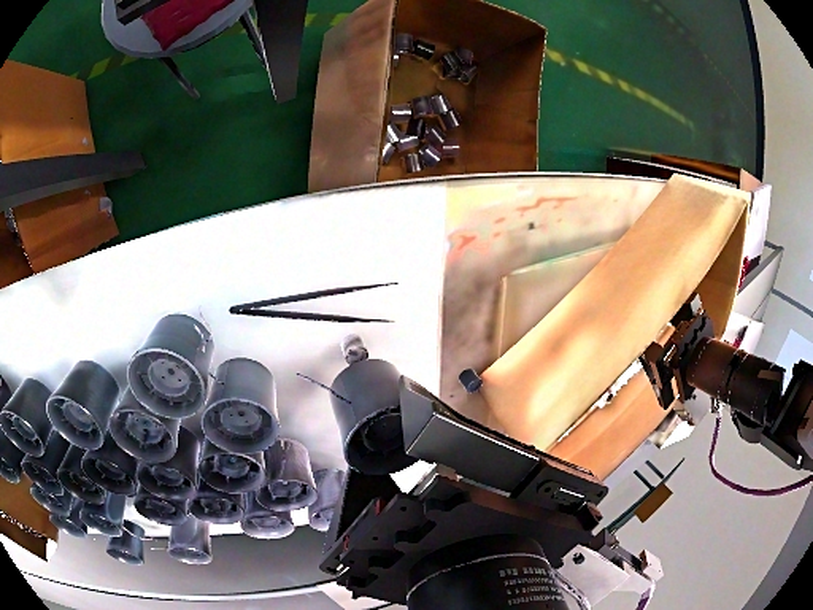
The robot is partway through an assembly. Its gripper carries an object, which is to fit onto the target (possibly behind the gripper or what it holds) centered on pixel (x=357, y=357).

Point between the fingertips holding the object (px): [395, 421]
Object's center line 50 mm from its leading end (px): [393, 443]
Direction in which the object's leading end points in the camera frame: [-0.38, -0.36, 0.85]
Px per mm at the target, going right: 1.4
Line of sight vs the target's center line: 37°
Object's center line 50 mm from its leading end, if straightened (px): [389, 447]
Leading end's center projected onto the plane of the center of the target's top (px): [356, 364]
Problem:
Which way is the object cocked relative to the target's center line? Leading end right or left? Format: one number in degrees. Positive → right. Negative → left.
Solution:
-3
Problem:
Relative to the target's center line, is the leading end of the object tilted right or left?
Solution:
Left
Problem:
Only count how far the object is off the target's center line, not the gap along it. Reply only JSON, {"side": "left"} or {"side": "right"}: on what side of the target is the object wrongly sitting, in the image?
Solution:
{"side": "left"}
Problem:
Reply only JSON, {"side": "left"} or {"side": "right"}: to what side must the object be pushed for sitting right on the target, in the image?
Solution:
{"side": "right"}
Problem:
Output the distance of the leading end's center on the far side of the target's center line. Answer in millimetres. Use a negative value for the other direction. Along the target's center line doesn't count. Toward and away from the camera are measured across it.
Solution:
+6.1
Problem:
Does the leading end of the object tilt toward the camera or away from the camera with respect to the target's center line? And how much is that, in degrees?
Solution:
Away, 3°
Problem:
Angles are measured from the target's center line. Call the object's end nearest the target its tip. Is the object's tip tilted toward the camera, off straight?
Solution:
No.
